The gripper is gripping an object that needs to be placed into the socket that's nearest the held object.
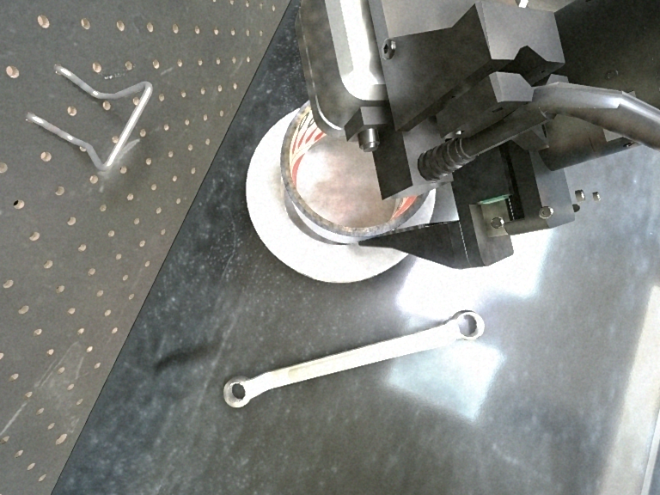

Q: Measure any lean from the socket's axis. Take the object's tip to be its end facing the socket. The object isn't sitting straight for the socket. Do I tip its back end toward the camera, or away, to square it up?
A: Away

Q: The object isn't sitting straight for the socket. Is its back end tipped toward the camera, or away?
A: Toward

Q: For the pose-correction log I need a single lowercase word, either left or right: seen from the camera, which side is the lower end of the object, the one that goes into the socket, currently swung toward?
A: left

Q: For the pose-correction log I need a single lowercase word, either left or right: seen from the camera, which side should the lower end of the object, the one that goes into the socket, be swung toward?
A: right

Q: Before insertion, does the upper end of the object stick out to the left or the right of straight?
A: right

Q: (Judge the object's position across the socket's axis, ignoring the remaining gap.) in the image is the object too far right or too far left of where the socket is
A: too far right

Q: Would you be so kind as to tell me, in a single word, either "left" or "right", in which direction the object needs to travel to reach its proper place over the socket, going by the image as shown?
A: left

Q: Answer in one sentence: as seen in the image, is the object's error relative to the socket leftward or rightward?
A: Its error is rightward.
